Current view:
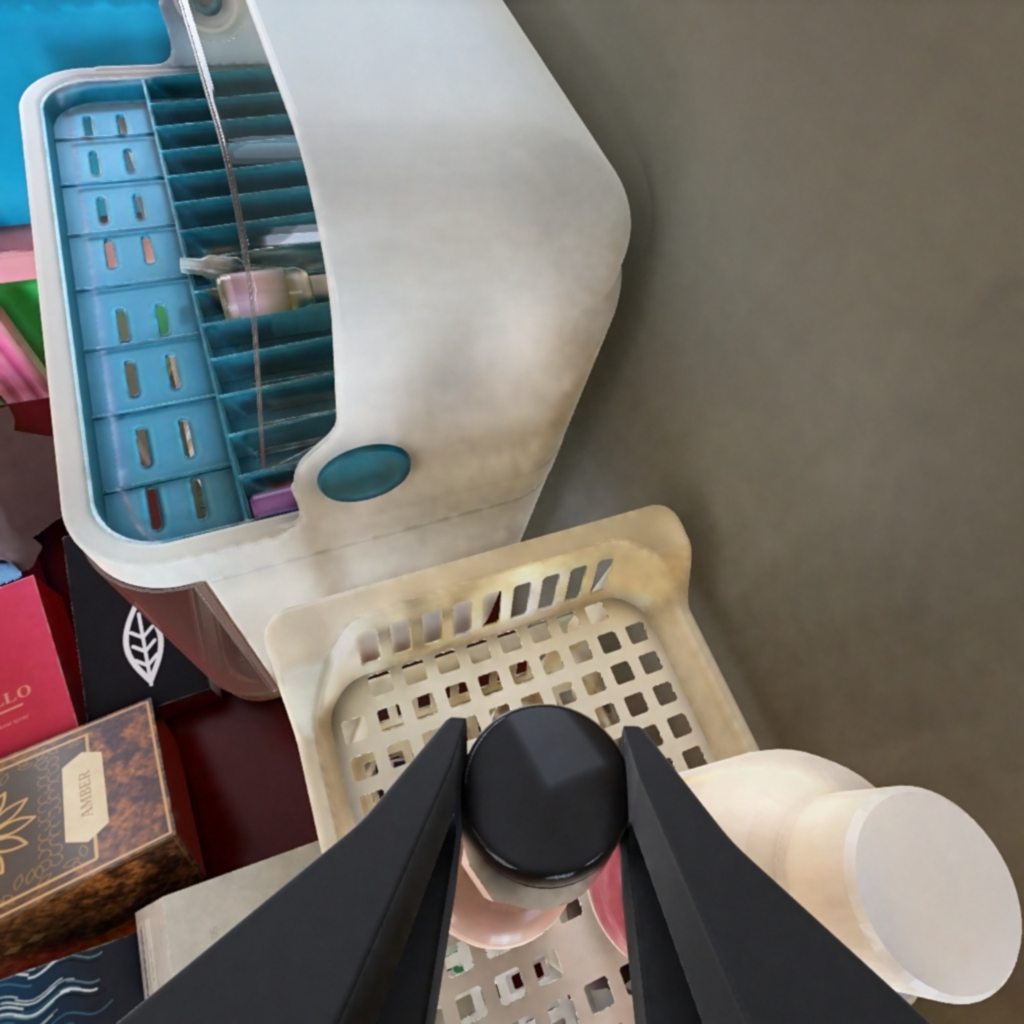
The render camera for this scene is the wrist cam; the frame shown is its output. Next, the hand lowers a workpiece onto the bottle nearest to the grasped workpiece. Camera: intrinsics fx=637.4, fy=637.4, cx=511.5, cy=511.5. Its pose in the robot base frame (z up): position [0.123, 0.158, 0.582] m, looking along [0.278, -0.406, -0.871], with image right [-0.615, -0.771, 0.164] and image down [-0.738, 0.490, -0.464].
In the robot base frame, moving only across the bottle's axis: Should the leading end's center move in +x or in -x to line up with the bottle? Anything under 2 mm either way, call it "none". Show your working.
Move right ≈ 1.9 mm, along [-0.62, -0.78, 0.00]
Move down in the image ≈ 4.0 mm, along [-0.78, 0.62, 0.00]
x: 1.9 × -0.62 + 4.0 × -0.78 = -4.3 mm
Answer: -x

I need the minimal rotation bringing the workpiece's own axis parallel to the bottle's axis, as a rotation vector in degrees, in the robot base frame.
[-1, -17, 0]

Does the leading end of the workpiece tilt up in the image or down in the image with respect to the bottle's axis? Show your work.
Leading end at (536, 822)
10 mm back along its center line: (538, 804)
If it were straight, that would be at (549, 819)
The difference has a component of 15.9 px up in the image
At about 6.8 px/mm, that's 15.9 / 6.8 = 2.3 mm
Its back end leans asin(2.3 / 10) = 13° that way, so its leading end points down in the image
Answer: Down

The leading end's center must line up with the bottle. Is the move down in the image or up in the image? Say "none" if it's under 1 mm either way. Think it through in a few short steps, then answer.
Leading end at (536, 822), bottle at (519, 848)
Gap along the axis ≈ 28.7 mm
Pushed straight on, it lands at (510, 827)
Its miss has a component of 20.8 px up in the image
Scale that way ≈ 5.27 px/mm
Offset = 20.8 / 5.27 = 3.9 mm
Answer: Down

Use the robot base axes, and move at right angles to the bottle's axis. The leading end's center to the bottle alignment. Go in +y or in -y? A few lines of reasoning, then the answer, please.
Move right ≈ 1.9 mm, along [-0.62, -0.78, 0.00]
Move down in the image ≈ 4.0 mm, along [-0.78, 0.62, 0.00]
y: 1.9 × -0.78 + 4.0 × 0.62 = 1.0 mm
Answer: +y

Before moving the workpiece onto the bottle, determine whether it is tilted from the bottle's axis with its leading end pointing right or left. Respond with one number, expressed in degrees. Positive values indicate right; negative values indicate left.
10

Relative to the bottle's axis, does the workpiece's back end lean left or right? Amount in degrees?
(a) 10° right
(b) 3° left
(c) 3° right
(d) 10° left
d

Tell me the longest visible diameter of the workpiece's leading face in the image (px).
163 px

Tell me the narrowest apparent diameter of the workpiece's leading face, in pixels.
151 px

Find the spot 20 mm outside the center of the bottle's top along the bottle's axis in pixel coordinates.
(537, 848)

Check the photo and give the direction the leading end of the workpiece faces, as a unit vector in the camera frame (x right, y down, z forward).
[0.01, 0.66, 0.75]
